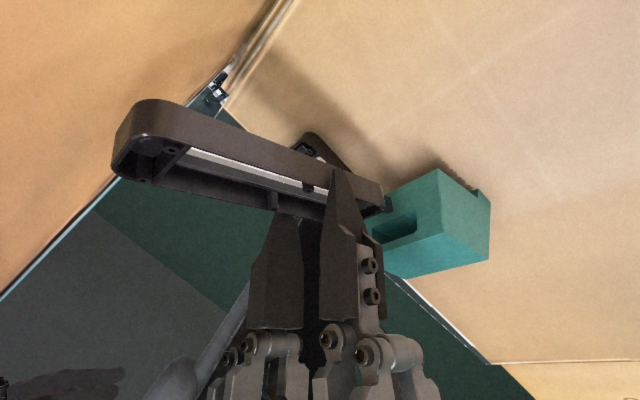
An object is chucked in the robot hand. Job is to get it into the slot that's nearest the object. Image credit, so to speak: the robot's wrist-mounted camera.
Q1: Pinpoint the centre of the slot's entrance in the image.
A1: (392,229)
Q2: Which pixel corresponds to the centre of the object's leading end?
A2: (374,211)
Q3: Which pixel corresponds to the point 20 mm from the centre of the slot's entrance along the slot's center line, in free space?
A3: (367,215)
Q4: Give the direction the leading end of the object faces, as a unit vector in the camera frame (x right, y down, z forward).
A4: [0.71, 0.20, 0.68]
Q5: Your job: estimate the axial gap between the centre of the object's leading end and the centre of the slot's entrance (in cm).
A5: 1.5 cm
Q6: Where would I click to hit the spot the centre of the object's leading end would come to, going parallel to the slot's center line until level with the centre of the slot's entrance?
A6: (392,221)
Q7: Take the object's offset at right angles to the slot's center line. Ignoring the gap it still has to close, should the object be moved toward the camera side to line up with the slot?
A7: Yes
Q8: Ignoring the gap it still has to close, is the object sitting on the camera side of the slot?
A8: No
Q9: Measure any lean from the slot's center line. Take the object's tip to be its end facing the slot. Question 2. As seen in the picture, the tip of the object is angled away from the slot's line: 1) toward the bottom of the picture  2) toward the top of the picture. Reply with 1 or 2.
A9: 2
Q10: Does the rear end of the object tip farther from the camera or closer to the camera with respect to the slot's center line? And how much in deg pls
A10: closer, 15°
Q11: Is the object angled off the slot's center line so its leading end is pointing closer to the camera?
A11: no
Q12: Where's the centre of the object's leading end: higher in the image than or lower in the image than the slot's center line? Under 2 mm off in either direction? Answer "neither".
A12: higher
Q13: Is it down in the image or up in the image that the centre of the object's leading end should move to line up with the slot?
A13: down
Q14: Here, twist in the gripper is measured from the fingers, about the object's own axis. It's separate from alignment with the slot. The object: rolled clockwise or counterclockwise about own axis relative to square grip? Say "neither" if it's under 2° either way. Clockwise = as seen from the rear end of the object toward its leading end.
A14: neither
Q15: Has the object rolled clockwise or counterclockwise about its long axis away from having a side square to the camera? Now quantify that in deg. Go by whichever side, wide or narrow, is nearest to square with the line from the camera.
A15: counterclockwise, 32°
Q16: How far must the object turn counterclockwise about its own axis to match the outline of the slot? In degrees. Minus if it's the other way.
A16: -1
